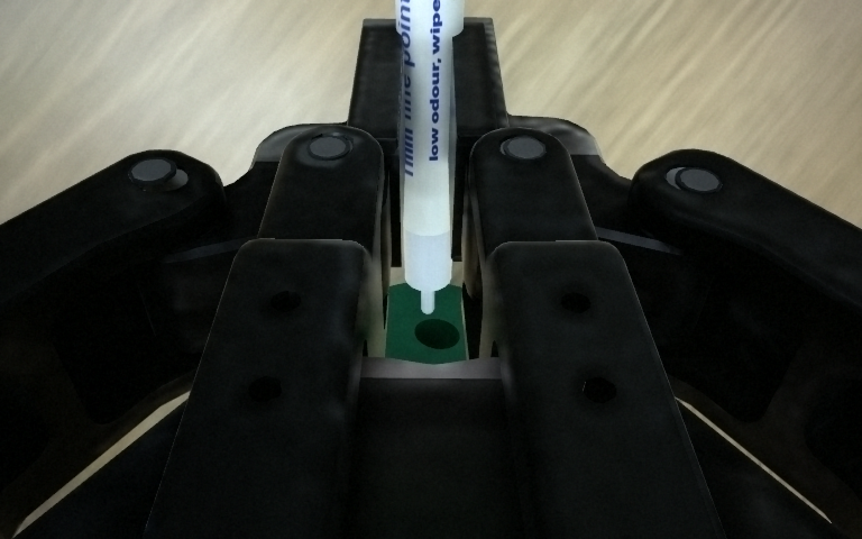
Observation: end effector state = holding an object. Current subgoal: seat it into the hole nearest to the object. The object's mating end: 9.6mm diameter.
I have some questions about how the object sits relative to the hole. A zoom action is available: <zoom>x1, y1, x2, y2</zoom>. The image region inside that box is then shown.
<zoom>330, 180, 530, 380</zoom>
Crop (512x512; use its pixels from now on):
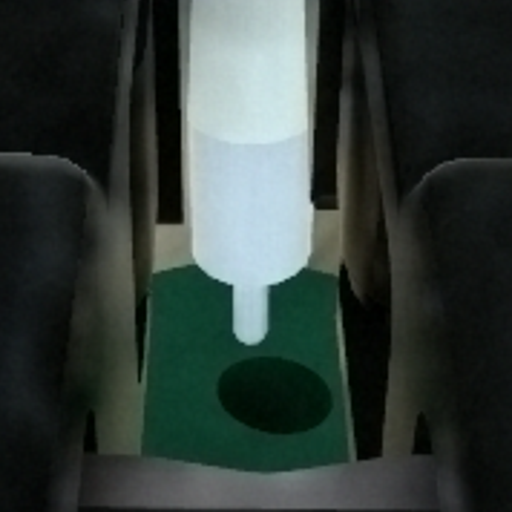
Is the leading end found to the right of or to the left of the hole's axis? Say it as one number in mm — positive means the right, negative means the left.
-2.9
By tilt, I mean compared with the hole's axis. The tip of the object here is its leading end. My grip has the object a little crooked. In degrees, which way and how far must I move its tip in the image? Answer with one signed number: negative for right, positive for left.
6.6°
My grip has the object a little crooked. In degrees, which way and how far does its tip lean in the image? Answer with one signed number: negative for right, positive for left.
-6.6°
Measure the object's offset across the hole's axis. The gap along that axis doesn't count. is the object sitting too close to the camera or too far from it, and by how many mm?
too close to the camera, 2.0 mm
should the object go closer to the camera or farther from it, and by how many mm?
farther from the camera, 2.0 mm
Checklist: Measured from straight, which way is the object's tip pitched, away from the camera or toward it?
The tip is pitched 5.6° away from the camera.
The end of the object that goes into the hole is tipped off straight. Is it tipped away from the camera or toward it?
away
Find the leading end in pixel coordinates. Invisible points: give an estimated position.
[250, 340]
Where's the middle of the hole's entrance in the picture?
[274, 394]
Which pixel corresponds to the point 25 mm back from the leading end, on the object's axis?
[252, 100]
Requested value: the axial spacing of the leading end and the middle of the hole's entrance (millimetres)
7.1 mm
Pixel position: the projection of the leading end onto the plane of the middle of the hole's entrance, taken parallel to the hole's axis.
[239, 403]
